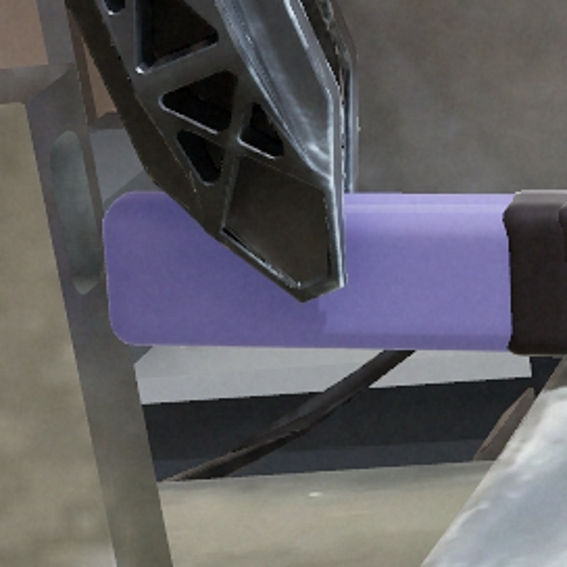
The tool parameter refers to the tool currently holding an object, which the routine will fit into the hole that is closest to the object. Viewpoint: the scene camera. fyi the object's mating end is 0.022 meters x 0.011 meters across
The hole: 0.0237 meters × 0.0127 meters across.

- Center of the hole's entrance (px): (76,212)
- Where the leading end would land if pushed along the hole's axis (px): (67,271)
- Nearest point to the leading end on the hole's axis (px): (118,209)
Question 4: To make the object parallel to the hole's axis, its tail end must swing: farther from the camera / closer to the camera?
Closer
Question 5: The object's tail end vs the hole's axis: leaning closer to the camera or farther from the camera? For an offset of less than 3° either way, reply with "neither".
Farther
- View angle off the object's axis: 75°
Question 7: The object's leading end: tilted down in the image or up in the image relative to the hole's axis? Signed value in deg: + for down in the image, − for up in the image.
-5
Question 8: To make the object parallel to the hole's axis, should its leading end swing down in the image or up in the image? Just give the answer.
Down
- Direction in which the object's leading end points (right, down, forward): [-0.98, -0.01, 0.17]
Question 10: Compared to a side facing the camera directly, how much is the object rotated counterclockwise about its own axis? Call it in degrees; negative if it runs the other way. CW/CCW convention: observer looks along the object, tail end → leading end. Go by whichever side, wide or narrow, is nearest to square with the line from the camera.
19
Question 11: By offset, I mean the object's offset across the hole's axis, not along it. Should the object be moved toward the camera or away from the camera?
away from the camera
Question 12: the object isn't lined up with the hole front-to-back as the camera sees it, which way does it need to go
back, away from the camera
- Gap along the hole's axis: 6.6 mm
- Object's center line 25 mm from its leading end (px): (279,270)
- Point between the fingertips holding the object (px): (337,287)
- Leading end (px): (109,268)
